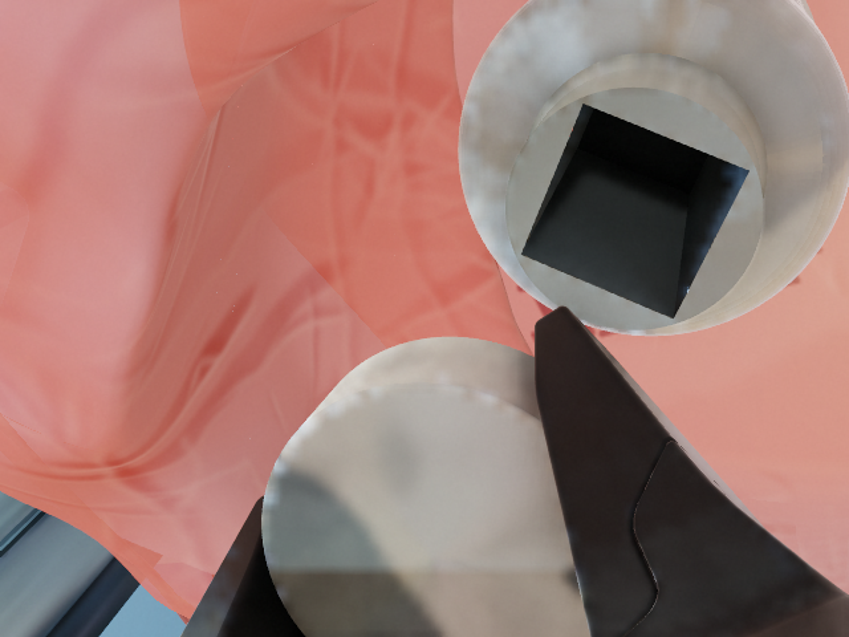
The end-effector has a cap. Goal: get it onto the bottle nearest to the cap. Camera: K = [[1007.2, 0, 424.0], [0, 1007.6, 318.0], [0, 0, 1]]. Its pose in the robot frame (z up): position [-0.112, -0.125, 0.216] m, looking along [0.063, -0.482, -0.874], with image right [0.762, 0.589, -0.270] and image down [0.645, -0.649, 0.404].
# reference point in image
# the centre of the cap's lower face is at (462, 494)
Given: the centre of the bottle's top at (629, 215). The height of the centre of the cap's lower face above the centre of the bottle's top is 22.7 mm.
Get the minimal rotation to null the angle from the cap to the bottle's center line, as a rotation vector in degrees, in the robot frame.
[6, 2, 0]
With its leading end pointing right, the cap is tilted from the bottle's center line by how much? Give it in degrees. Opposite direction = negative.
0.0
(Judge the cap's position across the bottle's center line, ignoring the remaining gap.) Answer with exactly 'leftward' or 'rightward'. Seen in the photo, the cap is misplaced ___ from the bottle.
leftward
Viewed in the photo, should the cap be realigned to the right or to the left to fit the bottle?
Right
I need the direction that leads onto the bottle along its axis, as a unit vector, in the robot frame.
[0.00, 0.00, -1.00]
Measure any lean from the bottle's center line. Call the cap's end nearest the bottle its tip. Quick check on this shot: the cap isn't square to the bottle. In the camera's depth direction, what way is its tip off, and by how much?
Away from the camera, 6.4°
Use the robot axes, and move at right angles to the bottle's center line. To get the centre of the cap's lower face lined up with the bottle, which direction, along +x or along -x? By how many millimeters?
-x, 6 mm
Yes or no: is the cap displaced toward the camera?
No
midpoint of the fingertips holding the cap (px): (420, 438)
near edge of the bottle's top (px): (677, 94)
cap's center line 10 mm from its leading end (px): (443, 536)
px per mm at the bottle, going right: 8.2
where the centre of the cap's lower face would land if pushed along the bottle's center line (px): (501, 402)
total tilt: 6.4°
